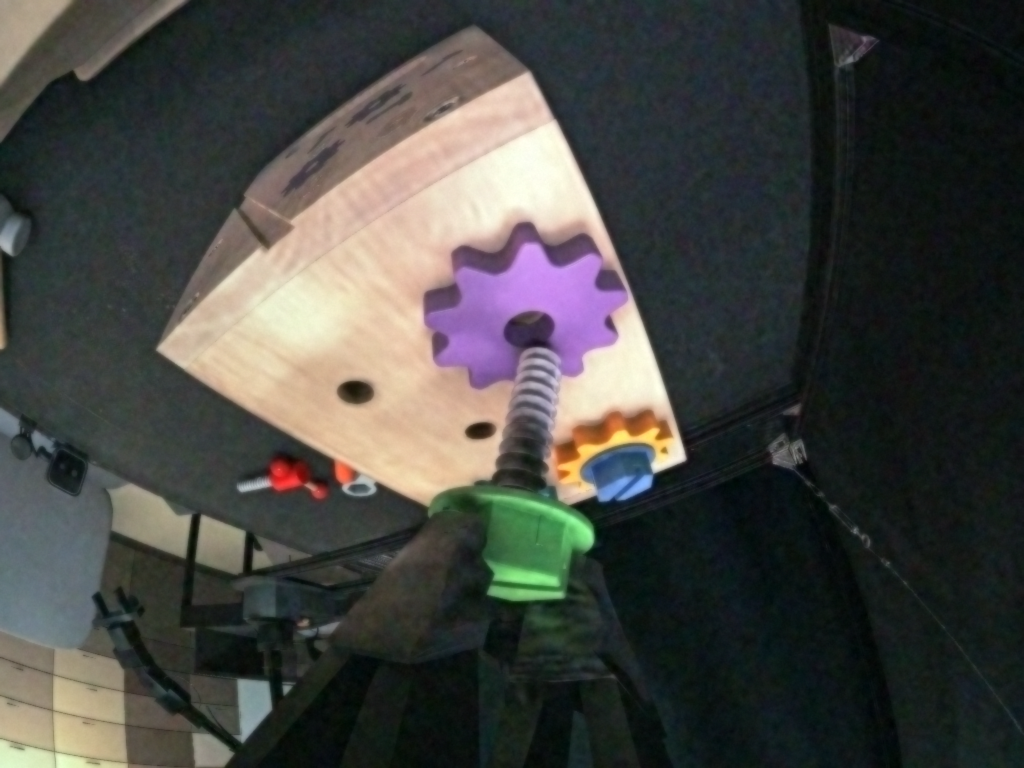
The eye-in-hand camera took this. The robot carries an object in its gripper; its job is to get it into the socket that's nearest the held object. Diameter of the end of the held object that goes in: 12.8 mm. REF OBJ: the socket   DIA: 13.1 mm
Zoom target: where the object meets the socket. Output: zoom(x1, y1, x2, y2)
zoom(430, 270, 710, 550)
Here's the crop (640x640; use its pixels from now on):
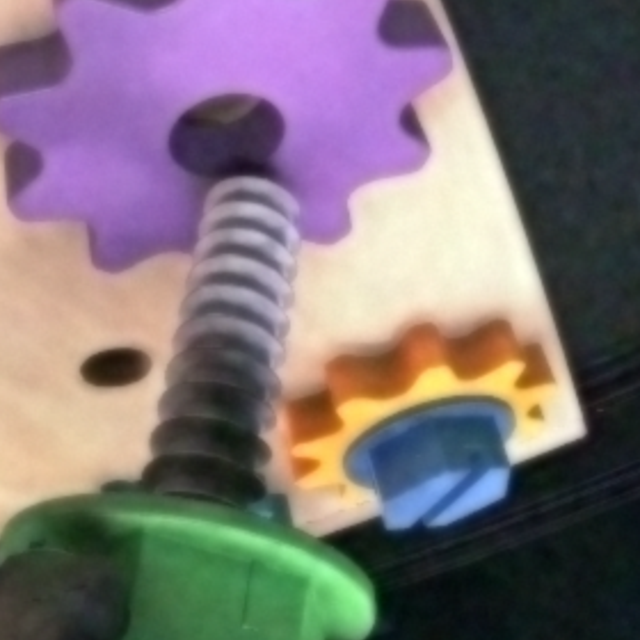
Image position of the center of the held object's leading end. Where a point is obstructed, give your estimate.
(252, 206)
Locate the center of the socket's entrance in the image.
(227, 137)
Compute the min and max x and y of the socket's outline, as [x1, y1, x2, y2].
[169, 94, 284, 177]
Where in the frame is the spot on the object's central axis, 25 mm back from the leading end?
(219, 383)
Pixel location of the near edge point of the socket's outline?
(216, 97)
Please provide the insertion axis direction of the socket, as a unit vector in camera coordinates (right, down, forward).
[-0.16, -0.78, 0.60]
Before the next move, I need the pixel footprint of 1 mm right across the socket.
8.9
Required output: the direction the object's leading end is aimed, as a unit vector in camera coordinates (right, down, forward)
[0.17, -0.74, 0.65]
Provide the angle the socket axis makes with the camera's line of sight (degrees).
47
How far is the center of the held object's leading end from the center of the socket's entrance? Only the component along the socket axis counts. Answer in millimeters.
3.7 mm
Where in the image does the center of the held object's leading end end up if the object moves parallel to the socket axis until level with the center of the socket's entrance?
(245, 183)
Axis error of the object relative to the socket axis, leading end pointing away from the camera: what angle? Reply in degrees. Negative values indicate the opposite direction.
8
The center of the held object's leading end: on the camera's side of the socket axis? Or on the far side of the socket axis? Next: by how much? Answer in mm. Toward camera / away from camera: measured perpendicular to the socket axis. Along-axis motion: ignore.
8.4 mm to the far side
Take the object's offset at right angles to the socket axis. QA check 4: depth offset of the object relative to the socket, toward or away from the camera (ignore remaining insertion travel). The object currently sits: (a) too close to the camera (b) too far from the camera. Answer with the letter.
b
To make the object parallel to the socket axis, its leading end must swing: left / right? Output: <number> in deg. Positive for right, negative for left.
-18
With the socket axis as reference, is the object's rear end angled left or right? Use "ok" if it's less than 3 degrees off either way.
left
